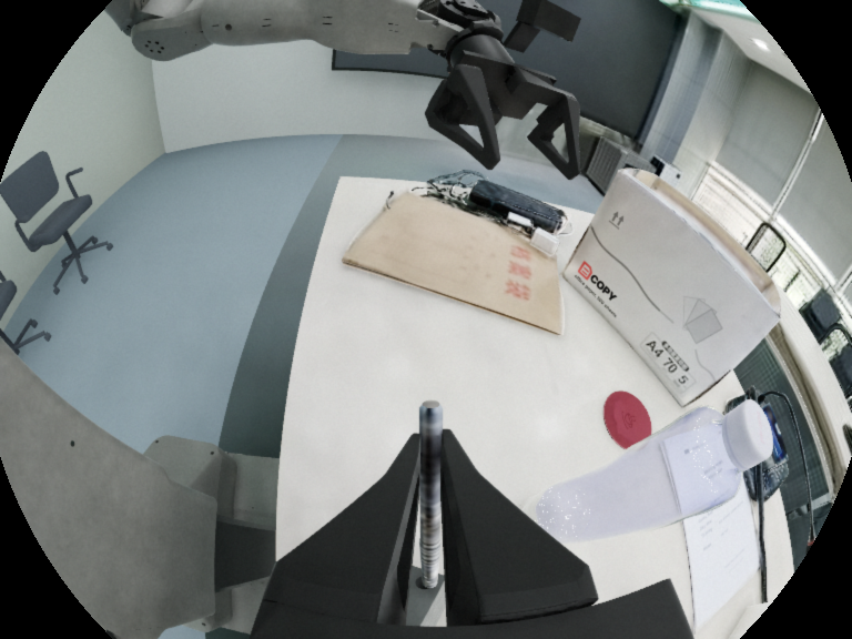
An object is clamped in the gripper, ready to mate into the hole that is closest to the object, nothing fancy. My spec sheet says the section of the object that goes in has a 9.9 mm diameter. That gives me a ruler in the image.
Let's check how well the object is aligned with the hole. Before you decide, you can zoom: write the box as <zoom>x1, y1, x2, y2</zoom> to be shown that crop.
<zoom>390, 519, 510, 639</zoom>
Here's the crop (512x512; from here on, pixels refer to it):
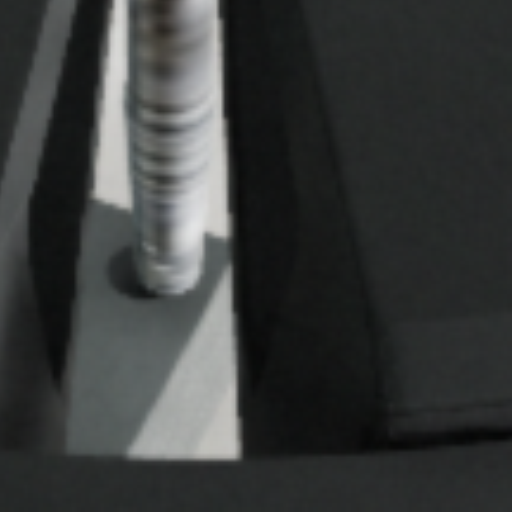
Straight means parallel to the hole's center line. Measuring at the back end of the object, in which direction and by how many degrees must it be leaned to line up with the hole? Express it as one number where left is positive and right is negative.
+2°
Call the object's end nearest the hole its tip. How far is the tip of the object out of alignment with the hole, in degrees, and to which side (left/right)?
2 degrees, left
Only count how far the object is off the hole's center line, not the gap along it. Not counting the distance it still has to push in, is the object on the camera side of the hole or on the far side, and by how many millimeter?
On the camera side, 5 mm.
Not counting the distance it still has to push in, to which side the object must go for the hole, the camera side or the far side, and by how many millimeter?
To the far side, 5 mm.
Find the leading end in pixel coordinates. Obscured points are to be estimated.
(168, 274)
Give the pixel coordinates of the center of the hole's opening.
(143, 270)
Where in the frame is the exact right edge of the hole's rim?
(181, 268)
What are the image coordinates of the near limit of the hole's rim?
(145, 300)
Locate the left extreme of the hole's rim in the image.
(105, 272)
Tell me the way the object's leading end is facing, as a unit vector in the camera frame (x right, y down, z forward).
[0.00, 0.97, 0.23]
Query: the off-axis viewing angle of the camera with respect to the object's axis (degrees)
28 degrees
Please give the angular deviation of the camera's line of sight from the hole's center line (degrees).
30 degrees
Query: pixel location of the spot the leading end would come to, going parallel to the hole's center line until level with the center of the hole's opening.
(169, 294)
